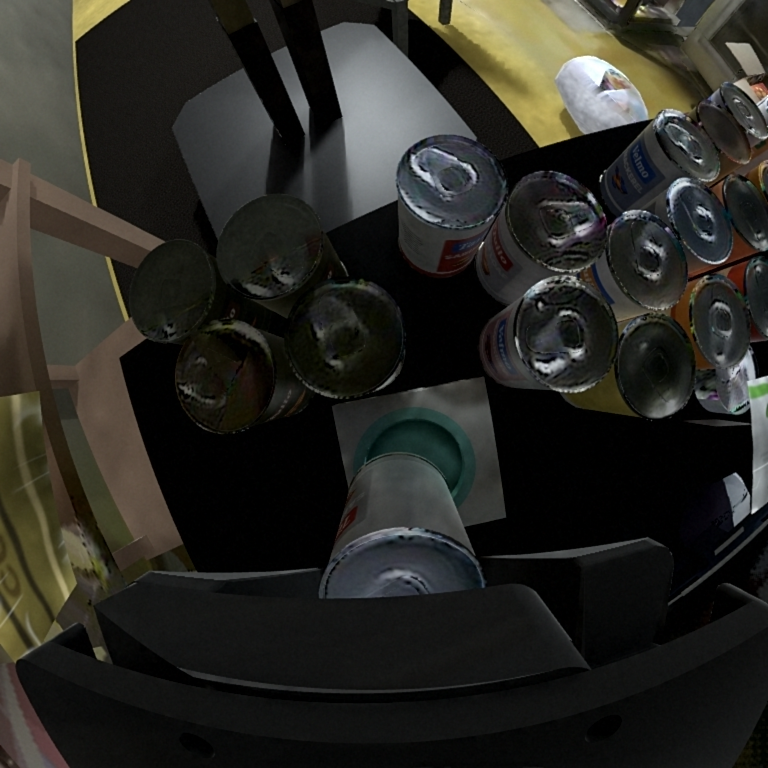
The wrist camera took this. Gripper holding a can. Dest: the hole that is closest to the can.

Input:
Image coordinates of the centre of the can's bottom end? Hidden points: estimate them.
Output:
[398, 501]

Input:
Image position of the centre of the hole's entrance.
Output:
[414, 468]

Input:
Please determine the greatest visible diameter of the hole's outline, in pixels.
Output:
101 px

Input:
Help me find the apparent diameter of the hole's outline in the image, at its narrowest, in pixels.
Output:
97 px

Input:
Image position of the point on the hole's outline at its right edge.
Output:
[464, 468]

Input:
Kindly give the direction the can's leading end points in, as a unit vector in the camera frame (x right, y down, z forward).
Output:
[0.02, -0.09, 1.00]

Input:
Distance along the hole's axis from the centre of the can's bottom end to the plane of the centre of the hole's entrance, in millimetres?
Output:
Hard to tell from nearly end-on: probably 11 to 35 mm. A side view would help.

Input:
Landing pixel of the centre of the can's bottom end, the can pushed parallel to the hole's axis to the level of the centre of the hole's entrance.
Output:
[399, 486]

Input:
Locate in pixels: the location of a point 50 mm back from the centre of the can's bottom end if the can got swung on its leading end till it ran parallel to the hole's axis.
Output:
[396, 538]

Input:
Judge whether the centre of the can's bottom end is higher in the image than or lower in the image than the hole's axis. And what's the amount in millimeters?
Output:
Lower, 10.7 mm

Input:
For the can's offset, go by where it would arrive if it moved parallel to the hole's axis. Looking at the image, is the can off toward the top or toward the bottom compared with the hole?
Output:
It's off toward the bottom of the image.

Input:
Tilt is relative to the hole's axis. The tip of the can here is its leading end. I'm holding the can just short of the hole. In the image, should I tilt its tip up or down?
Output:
Down

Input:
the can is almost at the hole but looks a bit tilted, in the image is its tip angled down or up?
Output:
its tip is angled up.

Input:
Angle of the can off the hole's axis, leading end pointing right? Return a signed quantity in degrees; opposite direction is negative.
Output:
-2

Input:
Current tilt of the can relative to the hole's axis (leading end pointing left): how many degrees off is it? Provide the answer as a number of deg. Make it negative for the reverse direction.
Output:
2

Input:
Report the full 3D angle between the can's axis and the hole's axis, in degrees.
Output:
5 deg
